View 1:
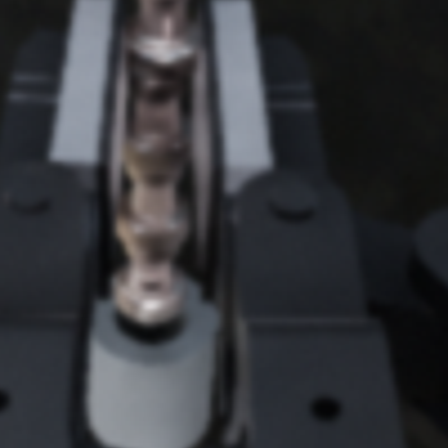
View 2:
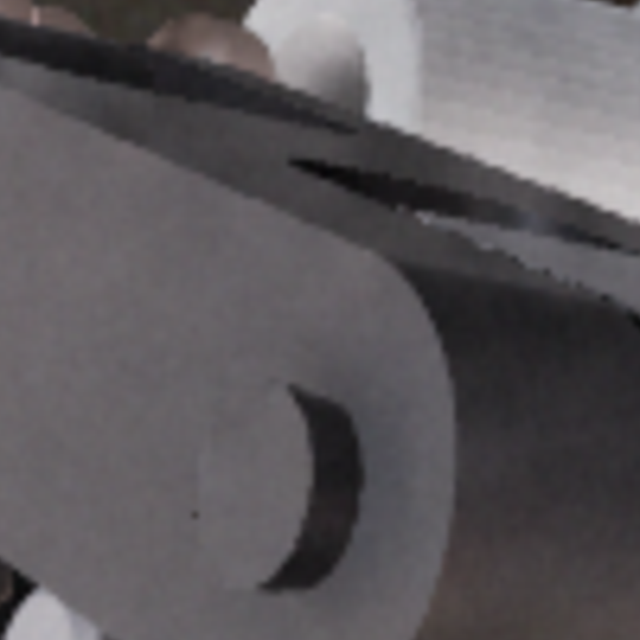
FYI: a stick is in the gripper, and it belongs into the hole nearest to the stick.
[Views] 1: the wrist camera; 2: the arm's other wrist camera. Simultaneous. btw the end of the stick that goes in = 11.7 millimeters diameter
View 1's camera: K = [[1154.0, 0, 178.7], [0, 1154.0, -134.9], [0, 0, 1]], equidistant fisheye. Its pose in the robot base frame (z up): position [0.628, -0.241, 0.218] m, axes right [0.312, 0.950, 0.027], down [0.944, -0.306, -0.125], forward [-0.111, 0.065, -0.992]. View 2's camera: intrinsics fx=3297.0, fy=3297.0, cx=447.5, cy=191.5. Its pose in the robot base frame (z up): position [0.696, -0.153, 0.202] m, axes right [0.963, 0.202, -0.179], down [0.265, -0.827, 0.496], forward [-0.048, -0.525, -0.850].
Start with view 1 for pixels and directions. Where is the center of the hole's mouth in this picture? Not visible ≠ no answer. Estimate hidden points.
[151, 316]

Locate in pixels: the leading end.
[149, 301]

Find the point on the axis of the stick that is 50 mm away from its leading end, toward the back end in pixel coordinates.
[158, 50]

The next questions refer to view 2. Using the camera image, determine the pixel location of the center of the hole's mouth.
[309, 115]

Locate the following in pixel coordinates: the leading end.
[236, 122]

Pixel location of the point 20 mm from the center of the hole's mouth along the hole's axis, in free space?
[24, 55]

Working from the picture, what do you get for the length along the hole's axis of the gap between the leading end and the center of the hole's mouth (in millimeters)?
5.7 mm

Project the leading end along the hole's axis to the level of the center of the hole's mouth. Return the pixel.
[314, 138]

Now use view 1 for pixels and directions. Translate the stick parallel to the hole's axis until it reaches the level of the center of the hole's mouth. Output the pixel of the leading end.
[149, 323]

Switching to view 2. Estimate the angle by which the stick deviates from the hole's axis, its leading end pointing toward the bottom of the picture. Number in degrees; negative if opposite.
1

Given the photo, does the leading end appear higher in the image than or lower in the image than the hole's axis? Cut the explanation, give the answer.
Lower

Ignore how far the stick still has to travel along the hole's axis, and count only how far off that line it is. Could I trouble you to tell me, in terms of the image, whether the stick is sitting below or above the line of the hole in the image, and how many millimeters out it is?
Below, 1.3 mm
